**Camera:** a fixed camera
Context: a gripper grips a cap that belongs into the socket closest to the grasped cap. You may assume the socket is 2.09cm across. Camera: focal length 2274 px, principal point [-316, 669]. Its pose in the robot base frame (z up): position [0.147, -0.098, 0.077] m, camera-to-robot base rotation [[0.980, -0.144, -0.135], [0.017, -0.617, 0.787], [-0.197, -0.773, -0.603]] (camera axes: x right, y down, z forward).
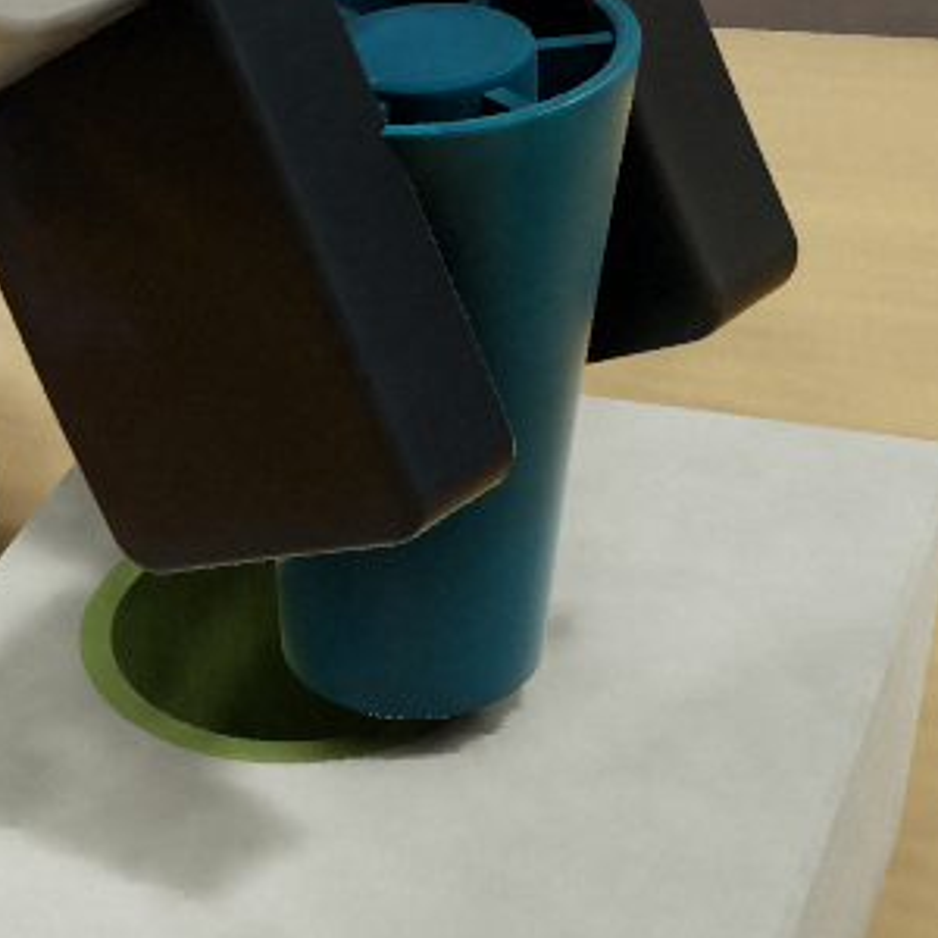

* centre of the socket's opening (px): [292, 624]
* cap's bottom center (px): [411, 642]
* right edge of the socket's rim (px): [481, 618]
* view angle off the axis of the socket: 52°
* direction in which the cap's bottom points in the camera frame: [0.18, 0.77, 0.61]
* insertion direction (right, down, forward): [0.20, 0.77, 0.60]
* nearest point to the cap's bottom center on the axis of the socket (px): [290, 590]
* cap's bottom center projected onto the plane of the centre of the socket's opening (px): [411, 677]
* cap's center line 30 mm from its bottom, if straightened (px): [408, 146]
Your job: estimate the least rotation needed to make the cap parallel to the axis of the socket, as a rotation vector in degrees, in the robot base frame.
[0, -1, 0]
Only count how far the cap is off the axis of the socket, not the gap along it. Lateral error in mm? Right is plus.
6.4 mm
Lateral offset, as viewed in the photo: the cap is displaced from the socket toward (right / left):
Right
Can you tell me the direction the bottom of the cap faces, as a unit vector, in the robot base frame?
[-0.02, 0.01, -1.00]
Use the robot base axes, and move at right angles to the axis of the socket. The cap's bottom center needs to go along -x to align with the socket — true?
yes
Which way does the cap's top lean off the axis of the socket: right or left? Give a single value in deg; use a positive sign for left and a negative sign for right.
-1
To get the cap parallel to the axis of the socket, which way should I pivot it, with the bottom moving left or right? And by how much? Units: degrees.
right, 1°
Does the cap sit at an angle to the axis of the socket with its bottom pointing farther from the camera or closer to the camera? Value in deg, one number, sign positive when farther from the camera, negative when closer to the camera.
0
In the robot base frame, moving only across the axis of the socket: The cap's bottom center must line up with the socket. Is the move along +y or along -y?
+y
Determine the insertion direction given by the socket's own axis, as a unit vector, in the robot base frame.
[0.00, 0.00, -1.00]
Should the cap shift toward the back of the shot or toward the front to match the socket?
Toward the back
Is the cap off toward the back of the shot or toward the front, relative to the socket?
Toward the front
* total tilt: 1°
